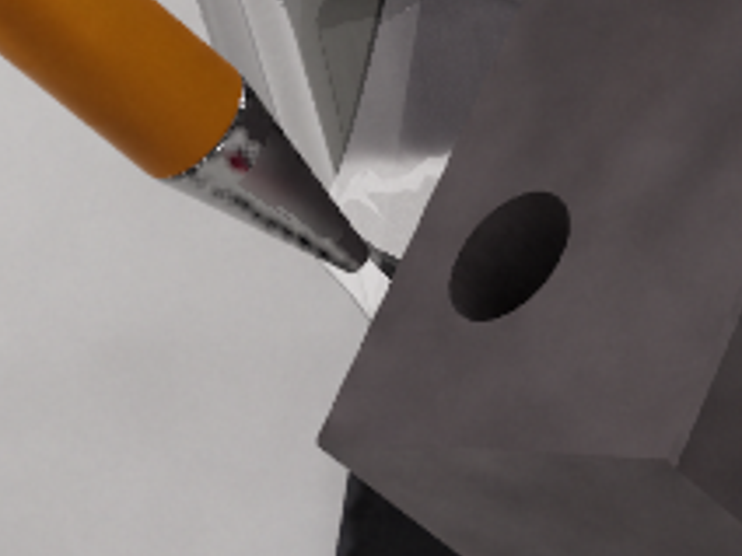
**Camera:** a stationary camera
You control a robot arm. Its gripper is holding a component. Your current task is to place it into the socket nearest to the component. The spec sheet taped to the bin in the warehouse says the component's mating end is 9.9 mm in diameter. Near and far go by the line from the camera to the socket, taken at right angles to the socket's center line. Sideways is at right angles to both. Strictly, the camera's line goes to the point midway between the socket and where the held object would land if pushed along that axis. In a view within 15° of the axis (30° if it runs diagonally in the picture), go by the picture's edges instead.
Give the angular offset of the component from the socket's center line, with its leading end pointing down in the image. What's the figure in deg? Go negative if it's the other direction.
0

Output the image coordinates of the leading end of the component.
(358, 261)

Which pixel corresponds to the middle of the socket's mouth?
(508, 255)

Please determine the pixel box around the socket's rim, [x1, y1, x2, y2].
[449, 191, 569, 321]

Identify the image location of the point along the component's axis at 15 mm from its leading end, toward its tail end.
(222, 147)

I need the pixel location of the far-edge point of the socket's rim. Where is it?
(474, 228)

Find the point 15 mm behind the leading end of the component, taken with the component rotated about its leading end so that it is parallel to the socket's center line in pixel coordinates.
(222, 149)

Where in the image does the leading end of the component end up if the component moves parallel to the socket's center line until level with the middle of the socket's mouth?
(460, 344)
